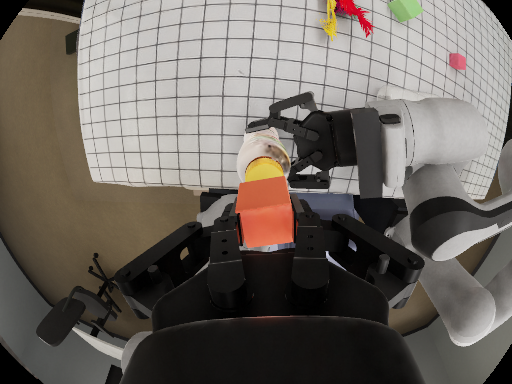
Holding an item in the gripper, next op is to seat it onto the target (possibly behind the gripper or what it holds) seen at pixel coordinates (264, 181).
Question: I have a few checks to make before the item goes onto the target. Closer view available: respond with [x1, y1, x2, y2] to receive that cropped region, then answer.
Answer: [180, 140, 310, 270]
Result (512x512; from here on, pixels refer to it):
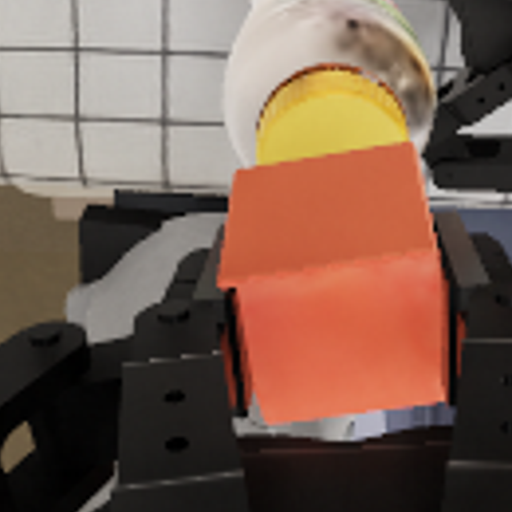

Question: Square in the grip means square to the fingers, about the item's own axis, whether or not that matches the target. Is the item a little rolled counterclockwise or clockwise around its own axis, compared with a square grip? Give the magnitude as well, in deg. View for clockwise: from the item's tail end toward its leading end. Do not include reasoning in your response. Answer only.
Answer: Counterclockwise, 7 degrees

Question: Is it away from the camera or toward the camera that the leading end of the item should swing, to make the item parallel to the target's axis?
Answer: Away

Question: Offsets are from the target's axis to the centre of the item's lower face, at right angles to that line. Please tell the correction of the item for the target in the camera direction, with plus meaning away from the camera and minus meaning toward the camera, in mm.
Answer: +3.5 mm

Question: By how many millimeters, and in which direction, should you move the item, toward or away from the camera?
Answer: 3.5 mm away from the camera

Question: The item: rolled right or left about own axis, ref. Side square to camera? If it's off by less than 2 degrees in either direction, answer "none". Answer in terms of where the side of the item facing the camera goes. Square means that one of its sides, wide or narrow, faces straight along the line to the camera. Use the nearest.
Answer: Left

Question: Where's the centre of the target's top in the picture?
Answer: (334, 164)

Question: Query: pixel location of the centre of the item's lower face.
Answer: (338, 226)

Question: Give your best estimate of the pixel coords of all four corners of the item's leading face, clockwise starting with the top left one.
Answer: (232, 167), (414, 137), (433, 280), (272, 304)

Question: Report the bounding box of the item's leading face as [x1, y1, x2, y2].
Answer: [232, 137, 433, 304]

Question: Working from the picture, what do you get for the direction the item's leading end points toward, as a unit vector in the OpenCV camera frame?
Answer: [0.01, -0.56, 0.83]

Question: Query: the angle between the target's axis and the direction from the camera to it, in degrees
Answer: 25 degrees

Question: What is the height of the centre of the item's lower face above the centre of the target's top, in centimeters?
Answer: 3.74 cm

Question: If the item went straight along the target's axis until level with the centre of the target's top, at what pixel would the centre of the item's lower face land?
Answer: (333, 151)

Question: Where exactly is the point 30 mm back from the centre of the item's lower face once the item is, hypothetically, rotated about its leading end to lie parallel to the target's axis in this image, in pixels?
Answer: (344, 312)
